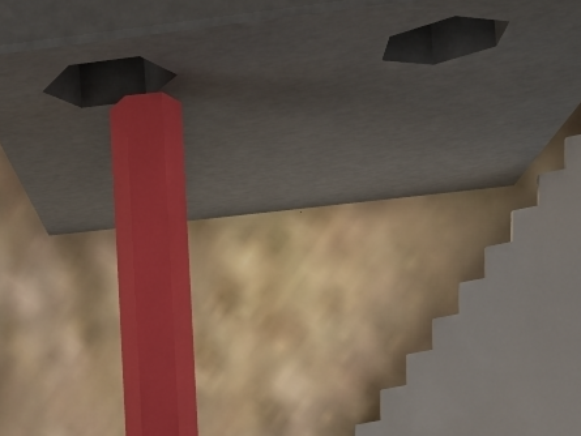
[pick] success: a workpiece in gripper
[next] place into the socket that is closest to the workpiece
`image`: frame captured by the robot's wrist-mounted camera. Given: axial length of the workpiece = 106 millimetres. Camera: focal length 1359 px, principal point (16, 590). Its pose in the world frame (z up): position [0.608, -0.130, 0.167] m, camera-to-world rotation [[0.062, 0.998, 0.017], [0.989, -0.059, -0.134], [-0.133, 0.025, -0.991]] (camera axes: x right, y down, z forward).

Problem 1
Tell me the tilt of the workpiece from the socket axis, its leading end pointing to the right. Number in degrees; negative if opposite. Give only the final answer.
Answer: 1
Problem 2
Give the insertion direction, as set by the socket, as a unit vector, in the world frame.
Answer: [-1.00, -0.01, 0.00]
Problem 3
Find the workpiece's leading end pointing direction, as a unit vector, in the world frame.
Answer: [-1.00, 0.01, -0.06]
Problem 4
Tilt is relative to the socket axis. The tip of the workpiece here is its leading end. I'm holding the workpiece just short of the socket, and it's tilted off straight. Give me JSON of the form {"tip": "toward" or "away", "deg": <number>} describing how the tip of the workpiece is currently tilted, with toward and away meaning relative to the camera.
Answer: {"tip": "away", "deg": 3}
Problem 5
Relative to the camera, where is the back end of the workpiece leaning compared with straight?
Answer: Toward the camera
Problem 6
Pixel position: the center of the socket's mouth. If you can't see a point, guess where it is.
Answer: (109, 83)
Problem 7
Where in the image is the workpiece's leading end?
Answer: (145, 106)
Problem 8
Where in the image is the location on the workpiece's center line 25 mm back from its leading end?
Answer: (160, 400)
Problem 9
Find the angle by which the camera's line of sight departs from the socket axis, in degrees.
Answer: 71°
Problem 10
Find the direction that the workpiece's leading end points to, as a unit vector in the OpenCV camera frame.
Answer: [-0.05, -1.00, 0.04]
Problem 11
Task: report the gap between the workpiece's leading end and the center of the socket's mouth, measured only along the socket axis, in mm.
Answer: 2.2 mm
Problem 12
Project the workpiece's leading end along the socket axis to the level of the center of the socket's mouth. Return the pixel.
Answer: (143, 80)
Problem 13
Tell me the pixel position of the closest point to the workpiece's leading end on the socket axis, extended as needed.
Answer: (111, 109)
